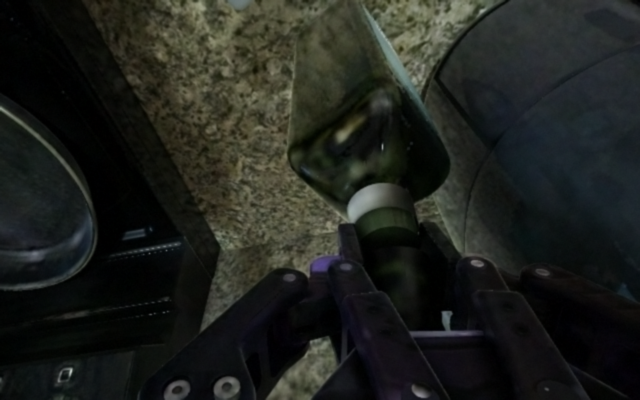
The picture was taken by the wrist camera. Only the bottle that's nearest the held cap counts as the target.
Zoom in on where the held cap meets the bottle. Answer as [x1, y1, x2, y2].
[310, 220, 450, 360]
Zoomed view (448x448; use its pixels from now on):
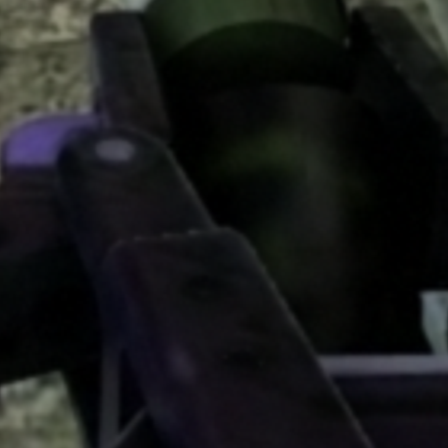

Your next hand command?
Swing the held cap's tail end 3 deg right and 12 deg toward the camera, pivoting on its leading end. Then push it straight on.

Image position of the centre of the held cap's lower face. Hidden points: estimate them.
(262, 146)

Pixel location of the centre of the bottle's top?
(252, 94)

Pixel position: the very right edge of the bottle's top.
(356, 74)

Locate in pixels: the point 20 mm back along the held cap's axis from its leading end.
(285, 298)

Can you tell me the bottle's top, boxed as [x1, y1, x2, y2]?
[150, 19, 356, 161]

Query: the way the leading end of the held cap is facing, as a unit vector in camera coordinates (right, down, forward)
[-0.02, -0.79, 0.61]

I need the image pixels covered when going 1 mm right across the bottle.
7.6

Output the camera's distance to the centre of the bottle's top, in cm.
16.6 cm

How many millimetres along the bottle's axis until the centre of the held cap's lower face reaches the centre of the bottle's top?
9 mm

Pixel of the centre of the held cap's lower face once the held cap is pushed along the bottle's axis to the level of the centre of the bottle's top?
(250, 93)

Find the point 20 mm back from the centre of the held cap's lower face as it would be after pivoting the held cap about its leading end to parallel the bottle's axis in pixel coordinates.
(291, 280)
